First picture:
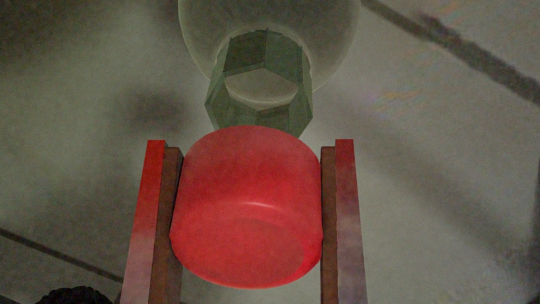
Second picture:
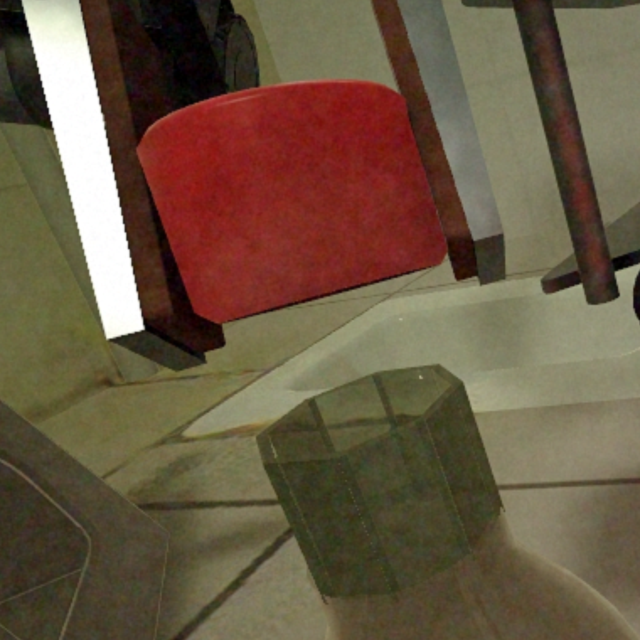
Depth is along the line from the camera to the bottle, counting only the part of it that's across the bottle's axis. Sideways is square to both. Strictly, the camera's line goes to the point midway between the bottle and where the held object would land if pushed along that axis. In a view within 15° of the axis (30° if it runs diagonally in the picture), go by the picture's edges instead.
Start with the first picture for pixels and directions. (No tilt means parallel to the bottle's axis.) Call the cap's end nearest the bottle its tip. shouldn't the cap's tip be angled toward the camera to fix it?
no
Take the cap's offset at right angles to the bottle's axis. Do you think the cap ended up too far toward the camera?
No
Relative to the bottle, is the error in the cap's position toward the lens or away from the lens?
Away from the lens
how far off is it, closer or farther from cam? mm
farther, 7 mm
